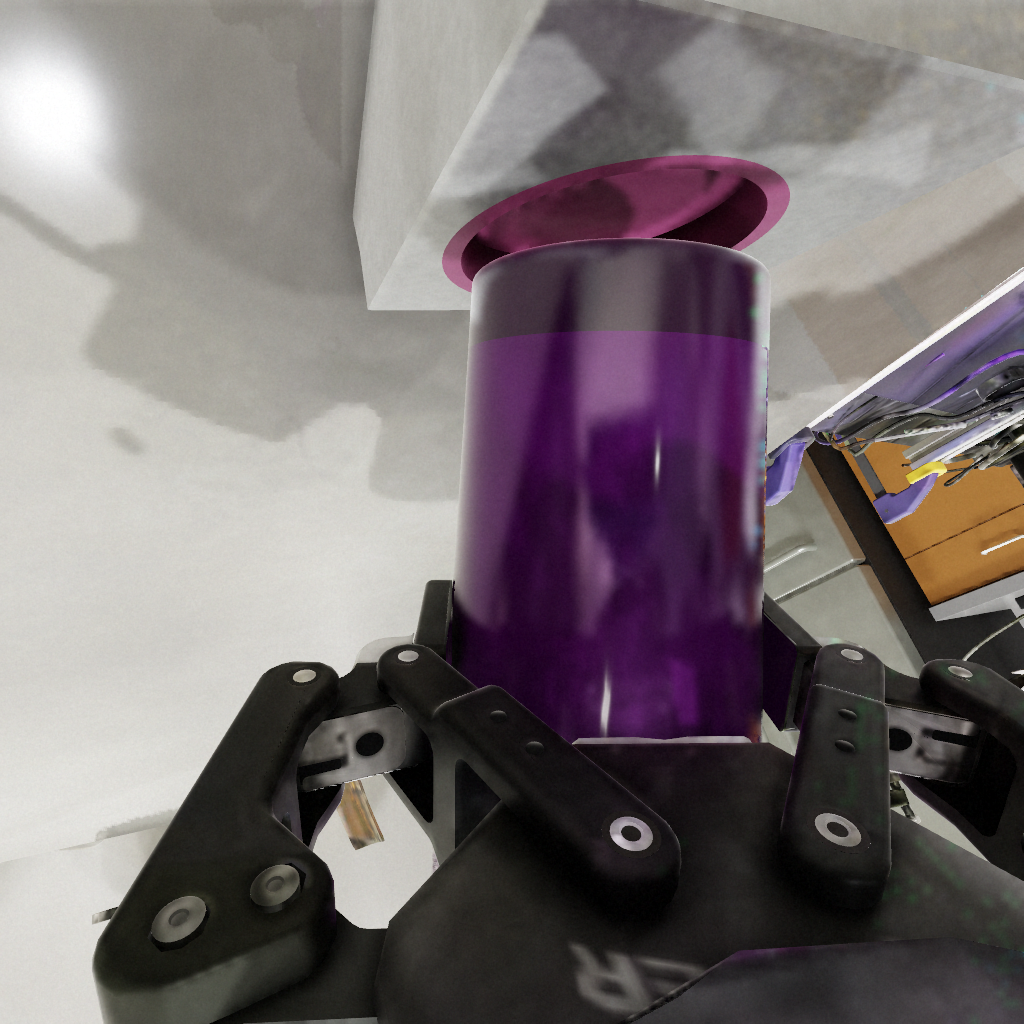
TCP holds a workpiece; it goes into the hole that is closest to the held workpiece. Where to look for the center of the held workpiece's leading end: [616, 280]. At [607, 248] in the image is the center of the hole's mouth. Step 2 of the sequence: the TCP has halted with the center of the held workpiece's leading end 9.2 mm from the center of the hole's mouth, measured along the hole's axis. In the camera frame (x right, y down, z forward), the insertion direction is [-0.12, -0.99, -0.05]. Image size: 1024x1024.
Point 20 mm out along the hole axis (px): [617, 331]
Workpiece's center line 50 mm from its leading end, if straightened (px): [640, 493]
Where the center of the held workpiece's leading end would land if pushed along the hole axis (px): [611, 240]
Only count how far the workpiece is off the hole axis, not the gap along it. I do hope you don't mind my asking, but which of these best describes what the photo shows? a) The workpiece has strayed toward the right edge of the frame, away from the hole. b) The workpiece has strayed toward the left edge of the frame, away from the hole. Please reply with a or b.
a
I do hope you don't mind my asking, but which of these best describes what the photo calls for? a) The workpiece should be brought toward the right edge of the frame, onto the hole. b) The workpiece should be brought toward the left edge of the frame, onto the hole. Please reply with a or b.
b
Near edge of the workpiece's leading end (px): [609, 233]
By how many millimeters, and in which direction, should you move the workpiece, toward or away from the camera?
4.2 mm away from the camera
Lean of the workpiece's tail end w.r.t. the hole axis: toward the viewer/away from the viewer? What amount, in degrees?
Away, 3 deg
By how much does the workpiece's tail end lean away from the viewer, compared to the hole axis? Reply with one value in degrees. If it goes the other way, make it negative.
3
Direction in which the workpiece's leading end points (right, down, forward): [0.03, -0.99, -0.13]
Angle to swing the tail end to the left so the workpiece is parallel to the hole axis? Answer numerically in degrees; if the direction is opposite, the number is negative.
-9
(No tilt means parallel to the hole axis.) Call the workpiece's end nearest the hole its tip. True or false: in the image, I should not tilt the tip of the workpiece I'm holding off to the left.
False
